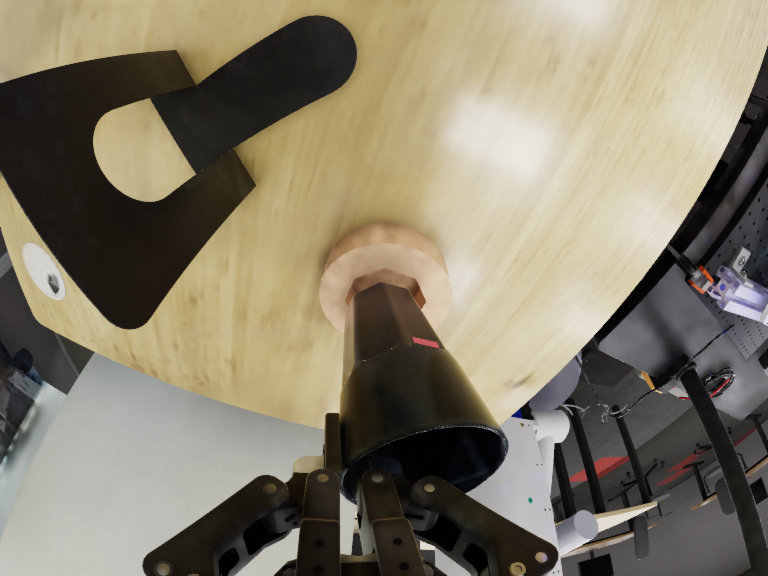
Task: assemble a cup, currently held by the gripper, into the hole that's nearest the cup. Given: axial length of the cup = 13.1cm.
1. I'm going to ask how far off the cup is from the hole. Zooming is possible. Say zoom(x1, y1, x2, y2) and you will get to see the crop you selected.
zoom(230, 190, 560, 520)
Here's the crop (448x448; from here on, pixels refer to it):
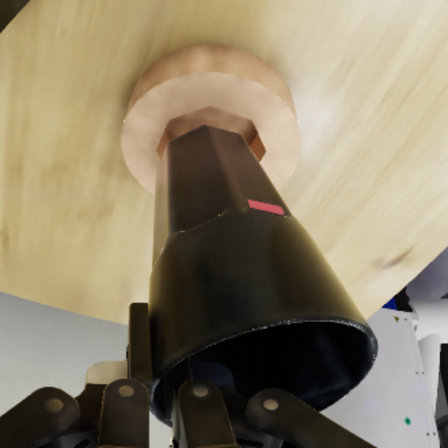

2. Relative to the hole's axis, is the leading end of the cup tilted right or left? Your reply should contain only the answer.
left

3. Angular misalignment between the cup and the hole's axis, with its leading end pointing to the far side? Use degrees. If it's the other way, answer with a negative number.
9

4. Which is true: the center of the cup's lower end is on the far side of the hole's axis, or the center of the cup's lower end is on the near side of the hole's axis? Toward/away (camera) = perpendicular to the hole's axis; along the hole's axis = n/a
far side
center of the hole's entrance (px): [210, 151]
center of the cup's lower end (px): [205, 167]
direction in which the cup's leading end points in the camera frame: [-0.16, -0.49, 0.86]
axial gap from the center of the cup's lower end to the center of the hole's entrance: 7.8 mm
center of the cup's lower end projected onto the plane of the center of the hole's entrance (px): [206, 157]
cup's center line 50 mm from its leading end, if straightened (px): [202, 241]
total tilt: 14°
